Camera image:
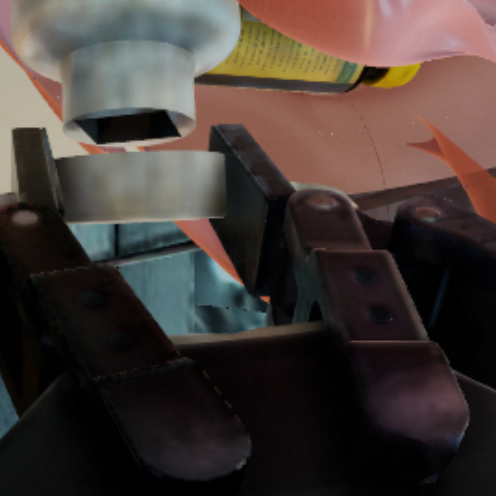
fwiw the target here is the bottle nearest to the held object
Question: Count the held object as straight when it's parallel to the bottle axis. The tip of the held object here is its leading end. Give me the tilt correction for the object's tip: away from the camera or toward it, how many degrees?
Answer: Away from the camera, 10°

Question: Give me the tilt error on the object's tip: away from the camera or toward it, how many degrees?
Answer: Toward the camera, 10°

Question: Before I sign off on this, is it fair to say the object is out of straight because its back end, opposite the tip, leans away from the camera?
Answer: Yes

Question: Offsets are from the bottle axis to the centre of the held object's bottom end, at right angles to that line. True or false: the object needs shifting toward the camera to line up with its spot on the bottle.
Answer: False

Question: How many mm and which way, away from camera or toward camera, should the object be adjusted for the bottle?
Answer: 13 mm away from the camera.
